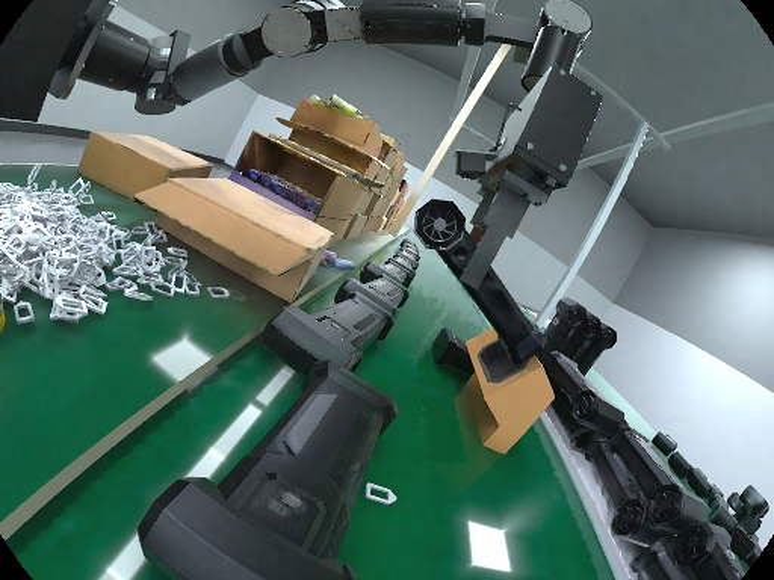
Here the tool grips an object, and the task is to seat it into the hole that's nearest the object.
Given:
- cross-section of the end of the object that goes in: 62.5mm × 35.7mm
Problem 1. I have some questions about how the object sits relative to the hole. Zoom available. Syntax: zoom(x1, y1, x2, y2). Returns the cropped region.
zoom(370, 110, 670, 410)
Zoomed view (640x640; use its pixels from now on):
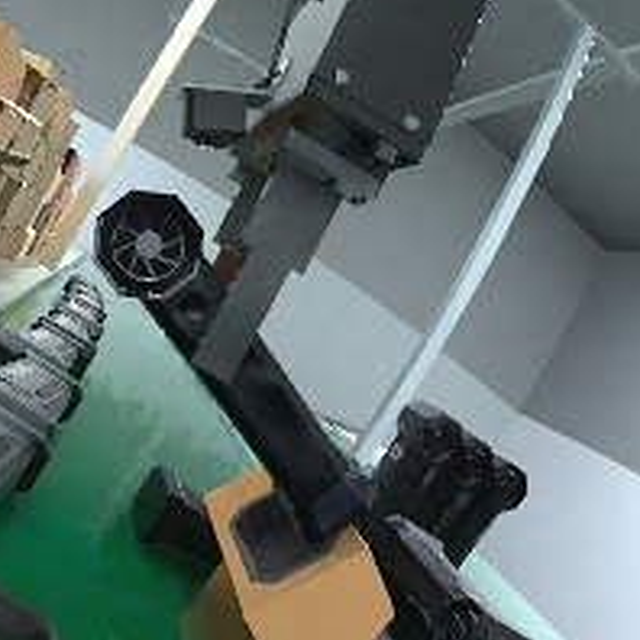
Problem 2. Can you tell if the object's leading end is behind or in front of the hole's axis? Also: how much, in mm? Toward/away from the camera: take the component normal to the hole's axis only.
Hard to tell from this view: probably between 16 mm in front and 3 mm in front. I'd look again from closer, or from another side.
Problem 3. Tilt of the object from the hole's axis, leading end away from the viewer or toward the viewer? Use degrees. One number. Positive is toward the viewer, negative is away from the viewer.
2.7
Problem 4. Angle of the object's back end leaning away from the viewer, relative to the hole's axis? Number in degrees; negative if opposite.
2.7
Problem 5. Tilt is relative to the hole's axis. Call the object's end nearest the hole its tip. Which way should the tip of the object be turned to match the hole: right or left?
Left
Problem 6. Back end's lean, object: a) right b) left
b
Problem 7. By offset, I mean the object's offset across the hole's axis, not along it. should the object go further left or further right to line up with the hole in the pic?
further left
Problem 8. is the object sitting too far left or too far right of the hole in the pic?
too far right
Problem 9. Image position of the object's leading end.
(327, 499)
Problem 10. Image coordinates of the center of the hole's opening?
(280, 528)
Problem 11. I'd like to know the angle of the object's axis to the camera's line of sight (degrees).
62.1 degrees
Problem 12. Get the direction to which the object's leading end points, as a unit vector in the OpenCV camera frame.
[0.62, 0.78, 0.09]
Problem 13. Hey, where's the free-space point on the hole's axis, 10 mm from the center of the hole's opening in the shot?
(271, 511)
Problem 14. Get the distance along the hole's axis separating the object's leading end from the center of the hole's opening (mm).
6 mm
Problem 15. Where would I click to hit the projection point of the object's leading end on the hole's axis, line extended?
(275, 518)
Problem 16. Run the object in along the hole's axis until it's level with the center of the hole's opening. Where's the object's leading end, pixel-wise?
(331, 509)
